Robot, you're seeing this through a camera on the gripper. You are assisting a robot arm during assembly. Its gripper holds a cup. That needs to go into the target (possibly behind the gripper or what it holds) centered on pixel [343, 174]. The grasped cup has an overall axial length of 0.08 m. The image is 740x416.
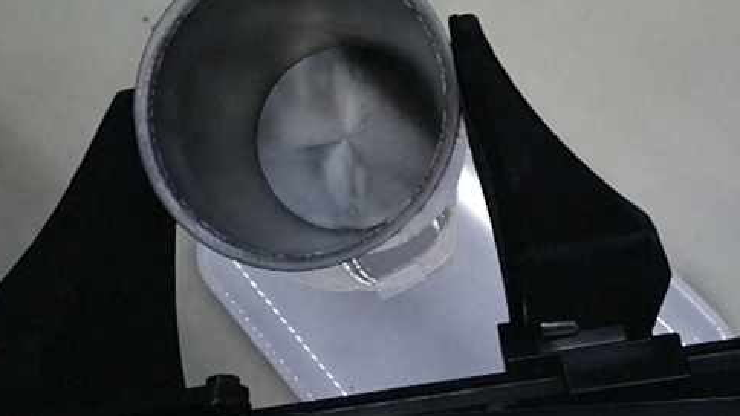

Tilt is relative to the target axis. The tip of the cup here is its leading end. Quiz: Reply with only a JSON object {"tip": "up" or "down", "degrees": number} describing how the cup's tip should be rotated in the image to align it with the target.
{"tip": "down", "degrees": 6}

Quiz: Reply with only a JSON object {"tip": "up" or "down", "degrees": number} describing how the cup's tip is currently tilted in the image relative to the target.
{"tip": "up", "degrees": 6}

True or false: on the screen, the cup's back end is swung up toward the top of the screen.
False

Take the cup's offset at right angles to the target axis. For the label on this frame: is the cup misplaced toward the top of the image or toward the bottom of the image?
Top

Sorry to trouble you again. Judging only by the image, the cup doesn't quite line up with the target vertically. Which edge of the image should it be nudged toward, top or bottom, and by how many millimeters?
Bottom, 4.3 mm

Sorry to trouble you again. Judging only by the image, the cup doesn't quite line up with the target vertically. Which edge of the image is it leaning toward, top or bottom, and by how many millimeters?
Top, 4.3 mm

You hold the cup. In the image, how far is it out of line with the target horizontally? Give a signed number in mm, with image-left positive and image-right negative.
-8.8 mm

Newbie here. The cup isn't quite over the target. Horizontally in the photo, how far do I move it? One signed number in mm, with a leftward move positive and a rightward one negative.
+8.8 mm

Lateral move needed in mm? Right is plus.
-8.8 mm
